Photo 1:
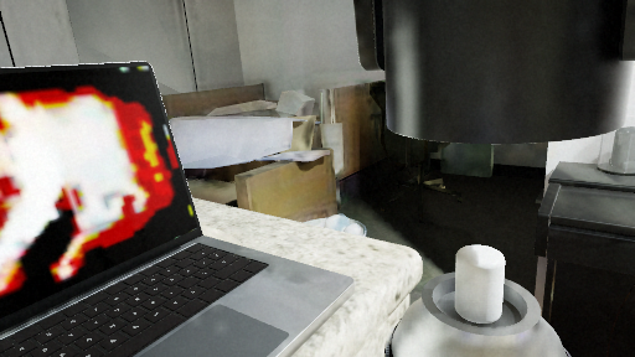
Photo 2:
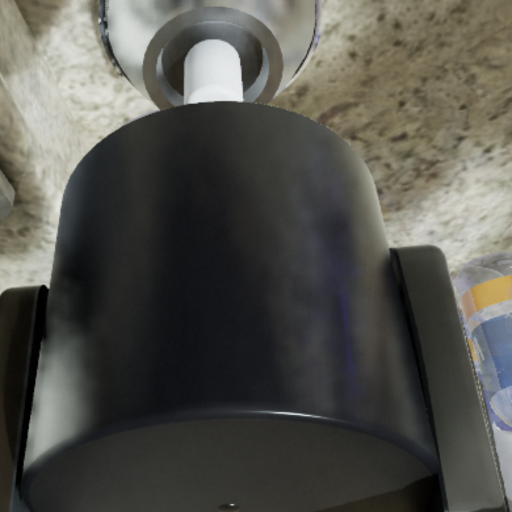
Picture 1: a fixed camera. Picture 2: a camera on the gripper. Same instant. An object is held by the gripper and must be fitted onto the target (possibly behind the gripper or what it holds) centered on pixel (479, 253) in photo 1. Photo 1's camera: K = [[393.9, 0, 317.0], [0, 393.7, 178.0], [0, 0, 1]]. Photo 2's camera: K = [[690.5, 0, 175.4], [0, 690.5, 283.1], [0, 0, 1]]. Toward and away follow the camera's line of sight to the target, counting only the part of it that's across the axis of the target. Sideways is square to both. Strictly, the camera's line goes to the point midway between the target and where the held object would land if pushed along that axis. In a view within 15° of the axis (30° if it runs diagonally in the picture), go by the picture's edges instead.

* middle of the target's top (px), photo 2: (213, 113)
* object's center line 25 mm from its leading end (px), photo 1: (497, 10)
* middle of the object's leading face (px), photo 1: (493, 120)
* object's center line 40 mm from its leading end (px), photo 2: (225, 456)
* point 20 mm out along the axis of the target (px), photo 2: (215, 182)
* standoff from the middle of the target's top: 34.4 mm
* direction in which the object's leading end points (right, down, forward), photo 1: [0.09, 0.95, 0.30]
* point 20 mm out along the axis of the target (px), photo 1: (482, 180)

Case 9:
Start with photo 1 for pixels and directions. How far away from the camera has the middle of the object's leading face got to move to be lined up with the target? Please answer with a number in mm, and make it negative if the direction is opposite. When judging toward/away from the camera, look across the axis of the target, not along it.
-3.3

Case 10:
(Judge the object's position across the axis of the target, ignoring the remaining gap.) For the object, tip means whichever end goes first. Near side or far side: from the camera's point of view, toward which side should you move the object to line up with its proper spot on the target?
Near side
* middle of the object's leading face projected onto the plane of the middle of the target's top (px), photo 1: (487, 248)
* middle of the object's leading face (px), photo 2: (217, 226)
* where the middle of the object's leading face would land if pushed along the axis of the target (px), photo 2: (213, 98)

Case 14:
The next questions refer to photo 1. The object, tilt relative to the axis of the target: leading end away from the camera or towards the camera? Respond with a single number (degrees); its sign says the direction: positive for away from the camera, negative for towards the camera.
+1.3

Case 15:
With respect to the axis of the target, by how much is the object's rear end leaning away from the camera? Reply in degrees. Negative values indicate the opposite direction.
-1.3
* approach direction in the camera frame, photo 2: [0.01, -0.78, 0.62]

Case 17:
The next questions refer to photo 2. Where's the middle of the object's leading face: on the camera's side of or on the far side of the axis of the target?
camera's side

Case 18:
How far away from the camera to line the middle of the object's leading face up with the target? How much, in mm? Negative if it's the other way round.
+3.8
